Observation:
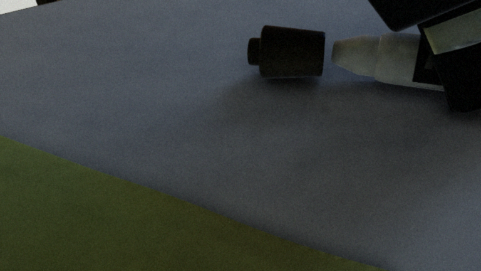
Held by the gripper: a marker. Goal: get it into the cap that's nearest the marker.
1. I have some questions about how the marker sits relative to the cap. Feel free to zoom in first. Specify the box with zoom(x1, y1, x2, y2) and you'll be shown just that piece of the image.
zoom(290, 0, 450, 160)
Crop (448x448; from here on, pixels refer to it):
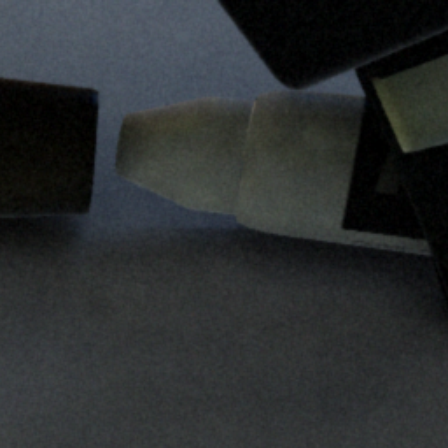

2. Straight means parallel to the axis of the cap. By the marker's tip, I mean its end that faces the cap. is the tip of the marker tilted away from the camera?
yes

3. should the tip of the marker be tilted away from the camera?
no

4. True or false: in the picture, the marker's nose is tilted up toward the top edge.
True

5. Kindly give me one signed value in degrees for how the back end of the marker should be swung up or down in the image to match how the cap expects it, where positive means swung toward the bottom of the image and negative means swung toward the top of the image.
-4.1°

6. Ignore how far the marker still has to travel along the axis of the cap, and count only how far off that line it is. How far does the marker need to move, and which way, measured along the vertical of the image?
1 mm toward the bottom

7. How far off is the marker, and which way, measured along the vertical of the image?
1 mm toward the top
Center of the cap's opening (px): [93, 152]
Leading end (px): [122, 144]
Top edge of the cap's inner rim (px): [98, 95]
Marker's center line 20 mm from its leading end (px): [279, 162]
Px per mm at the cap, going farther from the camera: 0.2
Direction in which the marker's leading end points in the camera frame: [-0.93, -0.17, 0.32]
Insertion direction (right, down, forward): [-0.98, -0.08, 0.20]
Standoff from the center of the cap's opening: 4 mm
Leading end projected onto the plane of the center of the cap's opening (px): [94, 143]
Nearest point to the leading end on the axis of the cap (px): [121, 153]
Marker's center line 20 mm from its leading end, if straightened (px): [280, 150]
